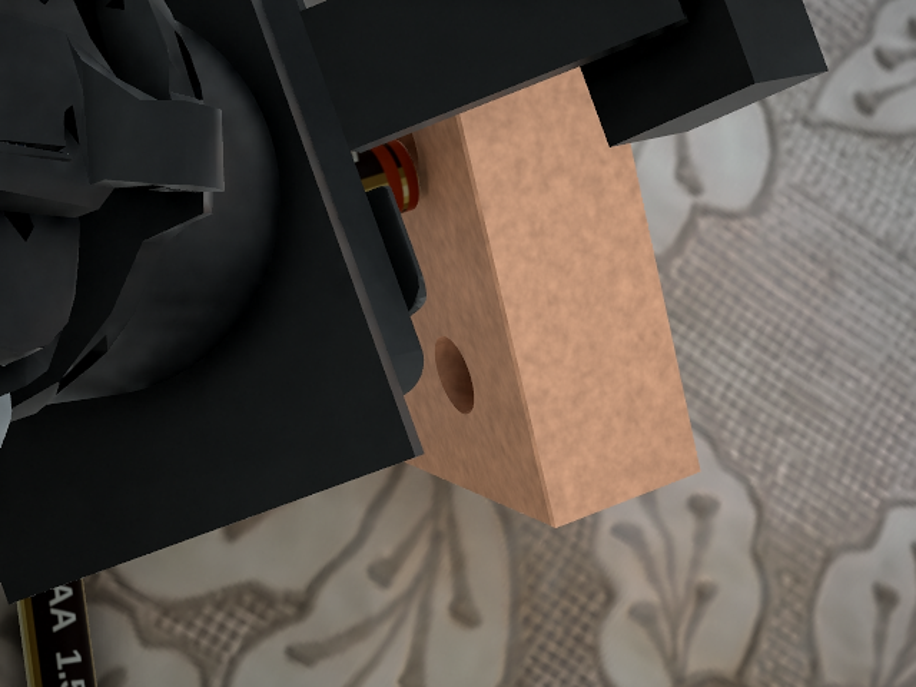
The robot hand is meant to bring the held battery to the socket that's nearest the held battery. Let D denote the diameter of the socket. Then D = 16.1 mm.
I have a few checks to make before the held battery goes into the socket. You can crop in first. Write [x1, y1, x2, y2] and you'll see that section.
[320, 50, 550, 280]
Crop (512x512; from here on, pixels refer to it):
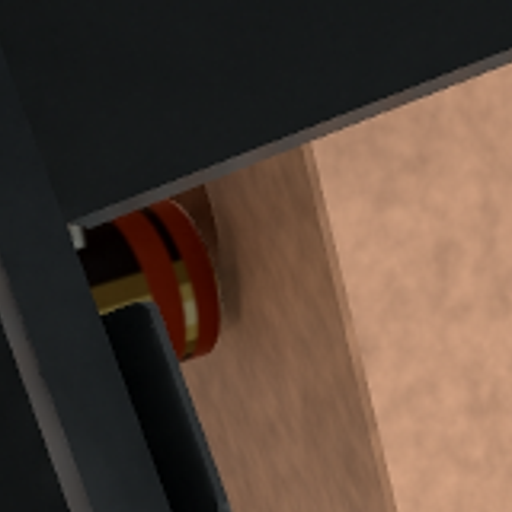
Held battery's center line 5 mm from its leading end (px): [137, 289]
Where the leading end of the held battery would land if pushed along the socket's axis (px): [208, 267]
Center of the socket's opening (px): [174, 209]
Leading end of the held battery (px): [189, 273]
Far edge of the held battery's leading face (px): [161, 281]
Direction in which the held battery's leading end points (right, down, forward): [0.88, -0.31, 0.36]
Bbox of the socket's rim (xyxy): [131, 119, 218, 299]
